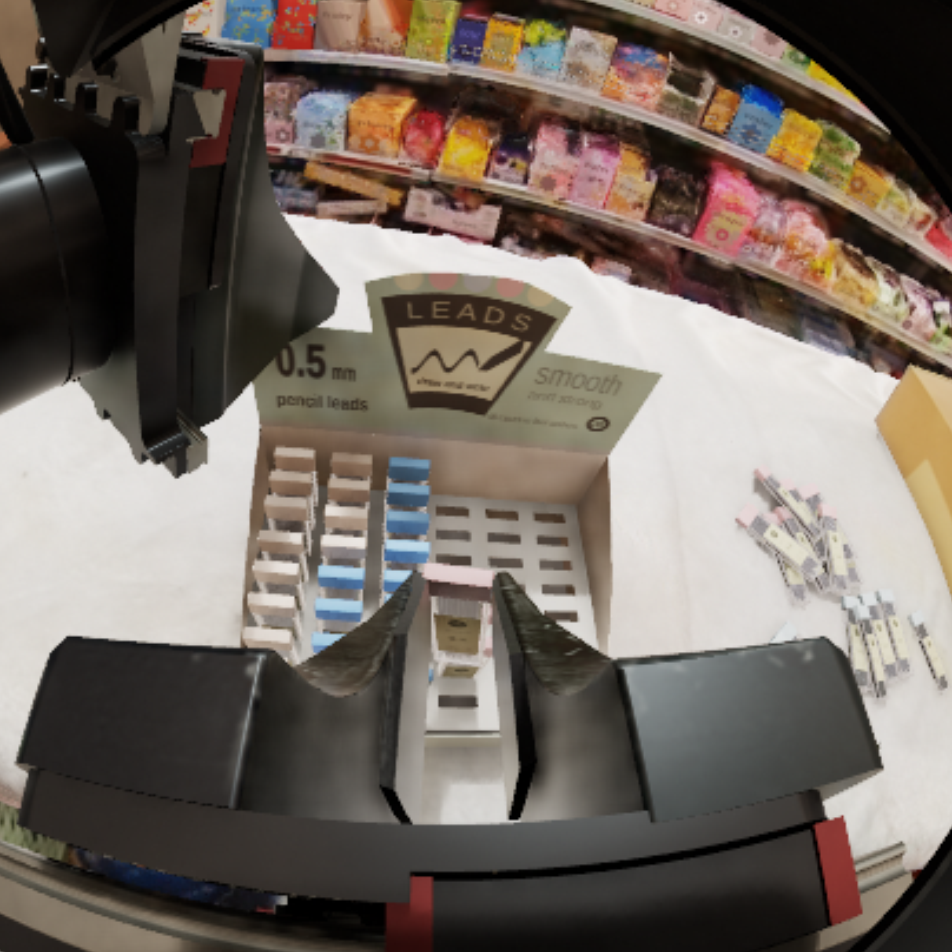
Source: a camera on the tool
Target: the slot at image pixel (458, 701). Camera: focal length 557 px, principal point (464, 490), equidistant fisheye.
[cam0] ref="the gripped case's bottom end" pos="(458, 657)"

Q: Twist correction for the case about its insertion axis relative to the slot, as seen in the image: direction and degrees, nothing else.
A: counterclockwise 9°
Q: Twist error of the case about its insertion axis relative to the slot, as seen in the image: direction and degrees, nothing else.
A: clockwise 9°
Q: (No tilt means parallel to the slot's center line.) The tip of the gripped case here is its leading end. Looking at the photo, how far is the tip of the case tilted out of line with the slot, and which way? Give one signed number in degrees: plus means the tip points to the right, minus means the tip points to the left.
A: 10°
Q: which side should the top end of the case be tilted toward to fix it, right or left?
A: right
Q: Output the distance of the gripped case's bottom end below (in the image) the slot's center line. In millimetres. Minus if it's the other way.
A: -8.0
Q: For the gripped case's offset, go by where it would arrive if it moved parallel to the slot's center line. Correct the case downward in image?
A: Yes
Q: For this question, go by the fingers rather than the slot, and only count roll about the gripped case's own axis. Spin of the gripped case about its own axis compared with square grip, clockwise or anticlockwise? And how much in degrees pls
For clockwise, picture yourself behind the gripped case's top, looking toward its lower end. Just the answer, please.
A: 8° clockwise
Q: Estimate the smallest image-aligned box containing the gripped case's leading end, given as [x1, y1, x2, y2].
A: [434, 647, 483, 667]
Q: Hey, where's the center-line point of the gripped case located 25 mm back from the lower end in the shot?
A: (458, 636)
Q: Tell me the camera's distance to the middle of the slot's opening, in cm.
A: 24.8 cm
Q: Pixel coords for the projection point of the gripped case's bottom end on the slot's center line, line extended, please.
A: (476, 678)
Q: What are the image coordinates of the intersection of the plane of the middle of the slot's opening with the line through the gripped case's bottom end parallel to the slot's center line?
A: (443, 683)
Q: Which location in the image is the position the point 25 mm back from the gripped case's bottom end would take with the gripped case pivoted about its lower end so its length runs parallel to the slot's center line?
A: (471, 635)
